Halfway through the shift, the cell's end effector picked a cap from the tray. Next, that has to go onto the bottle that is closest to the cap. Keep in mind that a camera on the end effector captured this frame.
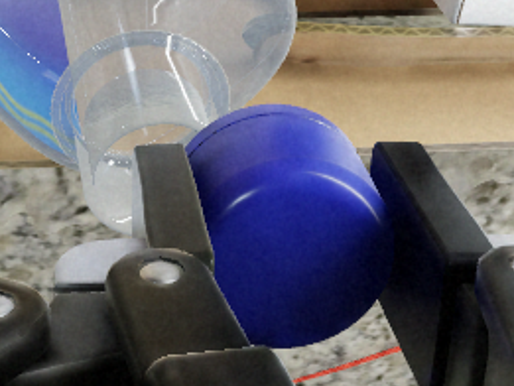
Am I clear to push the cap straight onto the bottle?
Not yet. Swing the cap's tail end 12 degrees farther from the camera, pivoting on its leading end. Shift the cap 15.4 mm left. Then guide it straight on.
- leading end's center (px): (265, 194)
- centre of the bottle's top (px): (159, 179)
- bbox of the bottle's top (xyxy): [83, 116, 235, 237]
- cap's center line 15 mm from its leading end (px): (283, 241)
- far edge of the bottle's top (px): (178, 234)
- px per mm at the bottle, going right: 6.1
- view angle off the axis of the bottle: 38 degrees
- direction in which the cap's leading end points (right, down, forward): [-0.05, -0.41, 0.91]
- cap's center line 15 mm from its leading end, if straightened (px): (289, 258)
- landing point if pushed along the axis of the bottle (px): (247, 147)
